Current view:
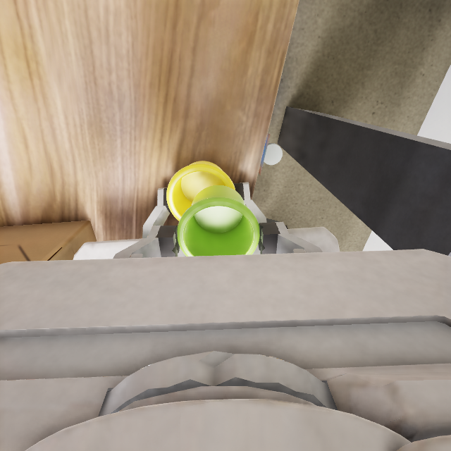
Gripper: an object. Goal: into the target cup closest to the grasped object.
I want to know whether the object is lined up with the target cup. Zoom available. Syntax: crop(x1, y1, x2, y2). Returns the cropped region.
crop(140, 120, 300, 280)
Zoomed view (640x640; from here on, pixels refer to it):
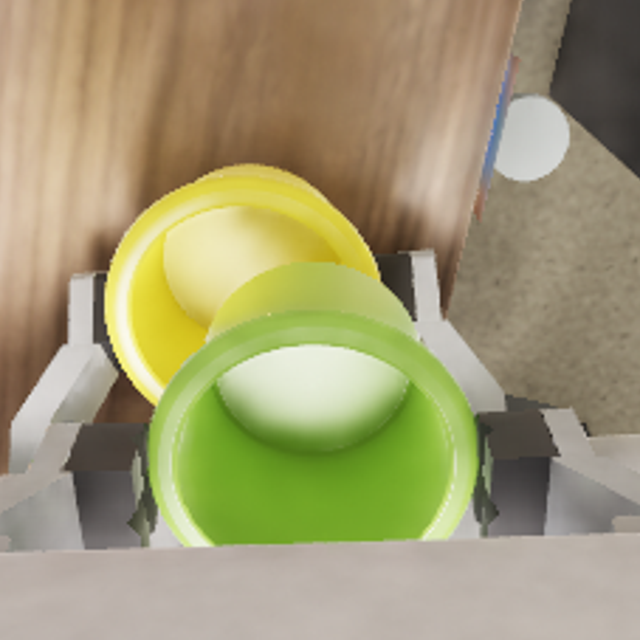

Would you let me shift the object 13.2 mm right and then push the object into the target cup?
Not yet. That move goes the wrong way. Move the object 13.2 mm left. Then push it straight in.

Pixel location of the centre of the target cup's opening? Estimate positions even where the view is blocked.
(244, 317)

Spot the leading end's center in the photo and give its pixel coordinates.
(312, 363)

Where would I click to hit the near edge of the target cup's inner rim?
(249, 206)

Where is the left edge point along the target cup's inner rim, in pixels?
(130, 311)

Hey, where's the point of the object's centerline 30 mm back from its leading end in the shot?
(313, 446)

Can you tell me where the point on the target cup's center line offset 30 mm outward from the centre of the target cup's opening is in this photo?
(236, 383)

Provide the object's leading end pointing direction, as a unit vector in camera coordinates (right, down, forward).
[-0.03, -0.49, 0.87]

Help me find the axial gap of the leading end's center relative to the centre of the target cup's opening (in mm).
17.9 mm

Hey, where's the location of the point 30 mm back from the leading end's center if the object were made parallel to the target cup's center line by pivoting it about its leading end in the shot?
(314, 442)

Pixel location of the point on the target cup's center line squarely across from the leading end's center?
(240, 354)

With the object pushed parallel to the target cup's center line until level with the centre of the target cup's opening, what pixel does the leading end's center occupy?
(312, 325)

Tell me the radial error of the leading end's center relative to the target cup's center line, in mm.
13.3 mm
